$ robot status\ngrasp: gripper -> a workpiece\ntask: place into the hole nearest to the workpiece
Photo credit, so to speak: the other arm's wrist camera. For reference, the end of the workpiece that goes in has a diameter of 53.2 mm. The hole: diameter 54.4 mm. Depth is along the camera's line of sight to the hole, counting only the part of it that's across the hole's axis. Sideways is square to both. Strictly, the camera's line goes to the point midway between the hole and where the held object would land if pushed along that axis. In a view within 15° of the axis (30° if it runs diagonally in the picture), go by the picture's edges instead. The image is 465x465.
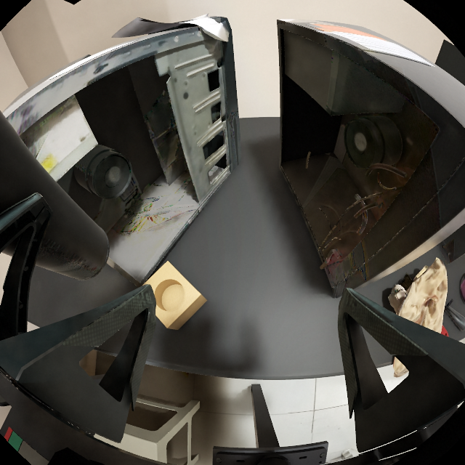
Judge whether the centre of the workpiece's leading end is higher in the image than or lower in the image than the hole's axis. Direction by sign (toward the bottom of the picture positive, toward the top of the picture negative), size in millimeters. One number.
11.2
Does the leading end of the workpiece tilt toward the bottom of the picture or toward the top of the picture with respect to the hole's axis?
up
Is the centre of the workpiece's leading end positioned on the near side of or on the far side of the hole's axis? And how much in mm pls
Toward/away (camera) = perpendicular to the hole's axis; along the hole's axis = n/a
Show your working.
Leading end at (84, 251), hole at (168, 294)
Gap along the axis ≈ 191.1 mm
Pushed straight in, it lands at (159, 297)
Its miss has a component of 6.9 px to the far side
Scale that way ≈ 0.55 px/mm
Offset = 6.9 / 0.55 = 12.5 mm
Answer: far side, 12.5 mm
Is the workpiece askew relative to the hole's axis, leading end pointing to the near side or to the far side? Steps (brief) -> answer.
If it were straight, the workpiece would be seen about 48° from end-on
It's seen about 31° from end-on
Its rear end leans 48 - 31 = 17° to the near side, so its leading end points to the far side
Answer: far side
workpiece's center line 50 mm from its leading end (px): (54, 233)
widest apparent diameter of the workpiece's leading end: 58 px
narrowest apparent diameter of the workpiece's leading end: 47 px
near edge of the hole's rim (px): (182, 302)
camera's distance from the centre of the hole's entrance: 35.7 cm
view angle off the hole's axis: 23°
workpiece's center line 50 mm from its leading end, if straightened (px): (46, 223)
